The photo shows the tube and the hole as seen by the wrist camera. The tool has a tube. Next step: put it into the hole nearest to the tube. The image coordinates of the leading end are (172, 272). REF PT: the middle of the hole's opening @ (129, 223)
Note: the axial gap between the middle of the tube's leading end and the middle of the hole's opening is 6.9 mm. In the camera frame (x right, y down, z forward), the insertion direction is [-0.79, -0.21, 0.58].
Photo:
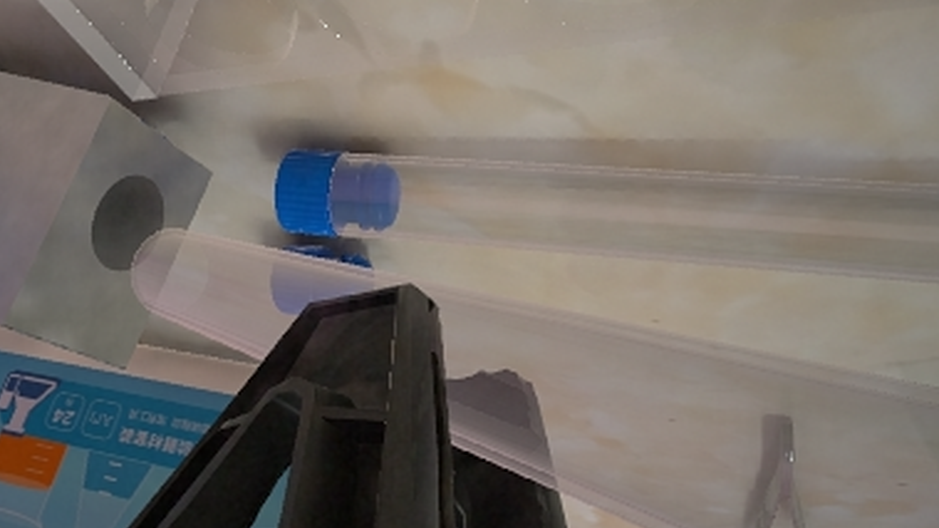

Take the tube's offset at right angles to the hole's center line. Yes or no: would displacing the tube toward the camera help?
Yes
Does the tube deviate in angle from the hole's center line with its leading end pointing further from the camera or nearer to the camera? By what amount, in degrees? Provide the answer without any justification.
27.6° further
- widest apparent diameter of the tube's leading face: 89 px
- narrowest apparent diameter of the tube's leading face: 81 px
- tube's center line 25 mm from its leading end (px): (235, 292)
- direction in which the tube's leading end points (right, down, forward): [-0.47, -0.03, 0.88]
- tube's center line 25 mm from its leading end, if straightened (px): (288, 314)
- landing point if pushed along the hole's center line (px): (144, 262)
